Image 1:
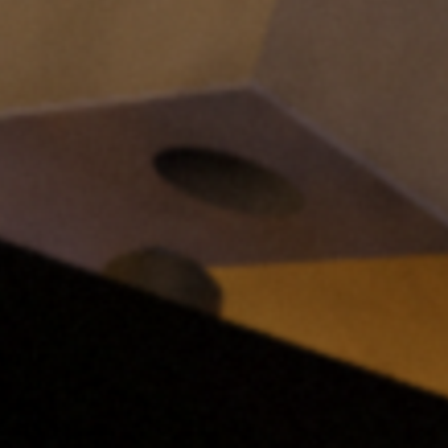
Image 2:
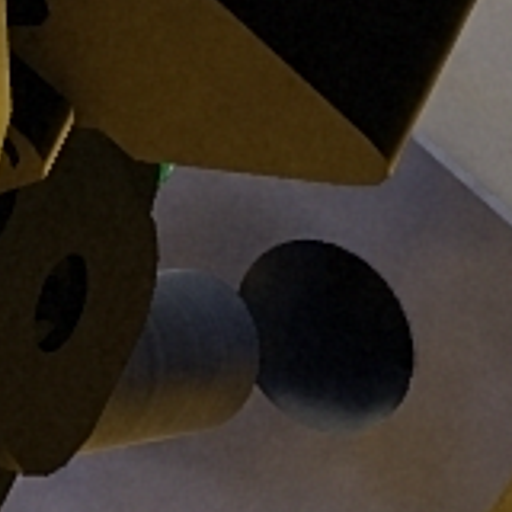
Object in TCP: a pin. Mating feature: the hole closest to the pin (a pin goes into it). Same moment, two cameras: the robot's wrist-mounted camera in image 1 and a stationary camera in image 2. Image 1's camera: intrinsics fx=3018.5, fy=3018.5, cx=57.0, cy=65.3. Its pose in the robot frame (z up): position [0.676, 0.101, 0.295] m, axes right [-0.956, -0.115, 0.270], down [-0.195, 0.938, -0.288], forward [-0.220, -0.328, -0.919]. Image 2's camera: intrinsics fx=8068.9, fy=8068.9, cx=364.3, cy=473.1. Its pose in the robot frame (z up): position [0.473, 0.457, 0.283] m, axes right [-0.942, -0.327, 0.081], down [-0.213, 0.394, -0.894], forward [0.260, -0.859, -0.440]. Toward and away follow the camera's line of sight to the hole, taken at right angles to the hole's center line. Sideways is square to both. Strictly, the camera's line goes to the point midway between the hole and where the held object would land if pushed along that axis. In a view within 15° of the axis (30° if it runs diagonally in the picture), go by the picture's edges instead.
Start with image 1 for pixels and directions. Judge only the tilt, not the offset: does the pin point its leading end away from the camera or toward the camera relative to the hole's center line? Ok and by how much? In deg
Away, 15 deg

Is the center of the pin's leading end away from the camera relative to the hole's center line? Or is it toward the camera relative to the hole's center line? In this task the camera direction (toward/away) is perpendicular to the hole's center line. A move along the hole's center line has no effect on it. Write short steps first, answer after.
Image 1: leading end at (165, 273), hole at (228, 182)
Image 2: leading end at (199, 349), hole at (323, 337)
Let g be the gap along the axis, d the offset away from image 1's camera, and s the offset to the right in image 1
s ≈ -2.7 mm
In image 1 it looks 8.4 mm out along the axis: 0.94 g + 0.35 d = 8.4
In image 2 it looks -3.6 mm across the axis (down is positive): 0.85 d + 0.52 s = -3.6
Solving: g = 9.9 mm, d = -2.6 mm
=> Toward

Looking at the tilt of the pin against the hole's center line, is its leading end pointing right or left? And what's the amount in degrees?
Left, 3 deg

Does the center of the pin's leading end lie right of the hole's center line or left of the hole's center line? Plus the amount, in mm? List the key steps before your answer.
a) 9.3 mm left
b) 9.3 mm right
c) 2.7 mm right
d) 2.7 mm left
Leading end at (165, 273), hole at (228, 182)
Gap along the axis ≈ 9.9 mm
Pushed straight in, it lands at (200, 162)
Its miss has a component of 33.0 px left
Scale that way ≈ 12.43 px/mm
Offset = 33.0 / 12.43 = 2.7 mm
=> d

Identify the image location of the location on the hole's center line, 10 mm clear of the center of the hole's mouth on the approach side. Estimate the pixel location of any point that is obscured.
(193, 295)

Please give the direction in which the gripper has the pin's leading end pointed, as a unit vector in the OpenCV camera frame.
[0.22, -0.77, 0.60]

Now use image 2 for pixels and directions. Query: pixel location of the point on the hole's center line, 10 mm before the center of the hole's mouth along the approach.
(240, 392)

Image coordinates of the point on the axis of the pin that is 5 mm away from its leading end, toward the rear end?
(158, 355)

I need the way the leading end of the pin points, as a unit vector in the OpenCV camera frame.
[0.46, -0.09, 0.88]

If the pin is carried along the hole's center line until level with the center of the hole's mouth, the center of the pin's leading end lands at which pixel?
(281, 295)

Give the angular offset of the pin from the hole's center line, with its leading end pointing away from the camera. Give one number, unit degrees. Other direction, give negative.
11

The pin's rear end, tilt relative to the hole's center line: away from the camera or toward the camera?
Toward

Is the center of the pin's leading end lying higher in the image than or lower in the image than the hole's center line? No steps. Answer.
Higher
